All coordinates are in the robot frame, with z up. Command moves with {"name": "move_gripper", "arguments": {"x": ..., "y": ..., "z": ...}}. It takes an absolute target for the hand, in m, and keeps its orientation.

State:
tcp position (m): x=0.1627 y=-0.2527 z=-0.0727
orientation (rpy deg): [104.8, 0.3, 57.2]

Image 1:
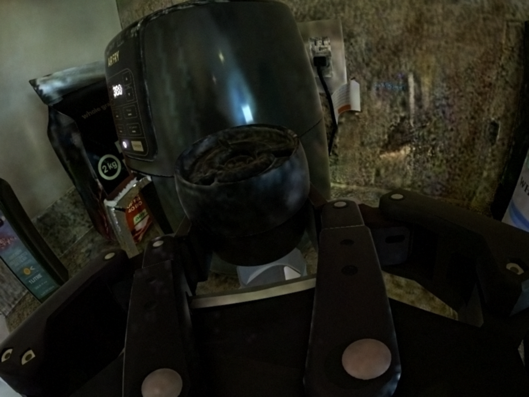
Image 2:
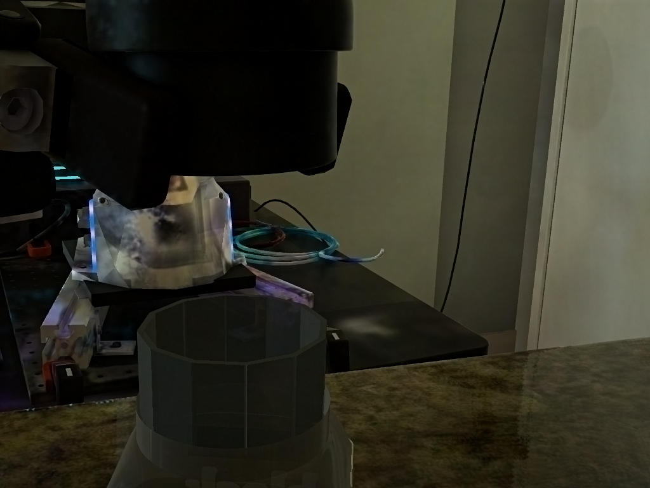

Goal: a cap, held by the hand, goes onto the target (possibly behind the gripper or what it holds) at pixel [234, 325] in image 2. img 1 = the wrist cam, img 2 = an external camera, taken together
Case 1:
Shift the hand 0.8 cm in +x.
{"name": "move_gripper", "arguments": {"x": 0.1707, "y": -0.2527, "z": -0.0727}}
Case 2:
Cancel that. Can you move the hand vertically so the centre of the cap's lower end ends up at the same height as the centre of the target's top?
{"name": "move_gripper", "arguments": {"x": 0.1627, "y": -0.2527, "z": -0.1078}}
